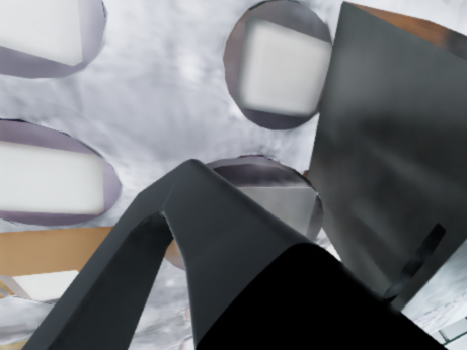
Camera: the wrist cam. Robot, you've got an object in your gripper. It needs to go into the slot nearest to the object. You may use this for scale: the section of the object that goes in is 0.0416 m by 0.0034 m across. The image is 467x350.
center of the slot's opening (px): (406, 274)
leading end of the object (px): (321, 222)
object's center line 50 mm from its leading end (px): (107, 248)
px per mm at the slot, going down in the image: 3.3
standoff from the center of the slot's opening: 0.0226 m
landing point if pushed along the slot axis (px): (382, 211)
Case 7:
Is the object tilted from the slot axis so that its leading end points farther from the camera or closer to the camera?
closer
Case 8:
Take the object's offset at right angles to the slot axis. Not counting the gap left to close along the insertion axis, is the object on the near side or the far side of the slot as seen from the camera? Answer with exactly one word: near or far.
far
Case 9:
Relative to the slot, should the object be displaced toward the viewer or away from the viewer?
Toward the viewer
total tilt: 5°
